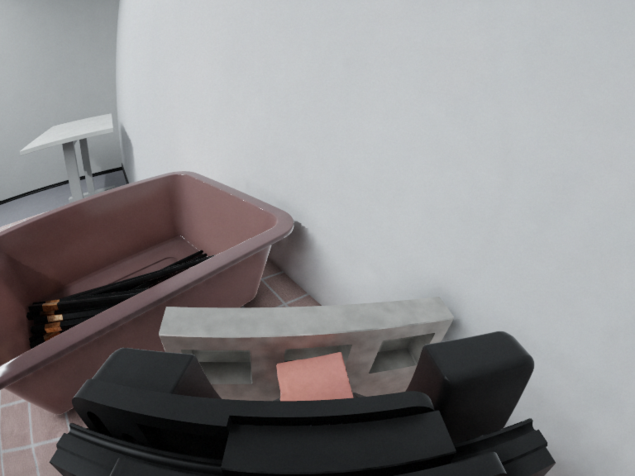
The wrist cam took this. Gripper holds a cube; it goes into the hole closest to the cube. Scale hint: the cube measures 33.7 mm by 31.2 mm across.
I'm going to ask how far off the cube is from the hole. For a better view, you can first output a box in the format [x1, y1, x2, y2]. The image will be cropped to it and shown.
[220, 250, 390, 420]
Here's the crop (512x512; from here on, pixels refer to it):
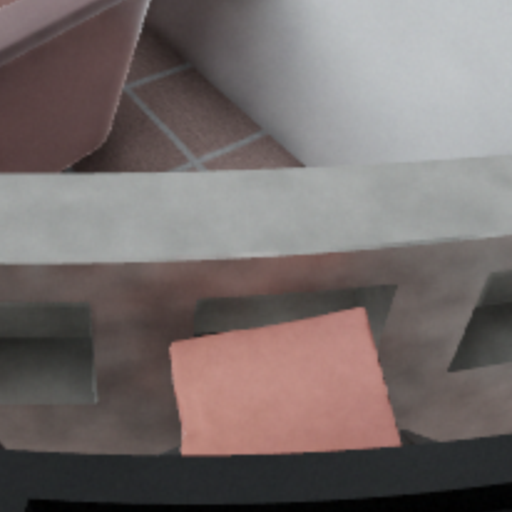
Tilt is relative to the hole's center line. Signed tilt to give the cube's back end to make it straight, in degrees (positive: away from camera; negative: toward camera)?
-5°
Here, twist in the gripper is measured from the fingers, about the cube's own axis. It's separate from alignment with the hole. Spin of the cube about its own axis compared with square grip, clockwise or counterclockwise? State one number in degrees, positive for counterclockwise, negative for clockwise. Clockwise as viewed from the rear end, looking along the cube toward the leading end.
3
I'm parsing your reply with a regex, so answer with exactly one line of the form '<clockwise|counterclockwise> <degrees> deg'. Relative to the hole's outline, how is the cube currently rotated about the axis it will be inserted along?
counterclockwise 13 deg
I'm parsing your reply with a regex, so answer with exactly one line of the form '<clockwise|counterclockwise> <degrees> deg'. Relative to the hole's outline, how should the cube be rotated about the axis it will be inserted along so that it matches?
clockwise 13 deg
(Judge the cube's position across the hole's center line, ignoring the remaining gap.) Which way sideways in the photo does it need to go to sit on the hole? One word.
right
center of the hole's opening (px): [288, 346]
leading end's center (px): [275, 363]
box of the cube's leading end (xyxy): [167, 303, 367, 413]
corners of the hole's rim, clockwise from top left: [195, 298], [398, 283], [365, 383], [189, 399]
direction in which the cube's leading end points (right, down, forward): [-0.17, -0.58, 0.80]
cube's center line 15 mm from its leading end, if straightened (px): [290, 433]
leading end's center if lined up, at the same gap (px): [291, 361]
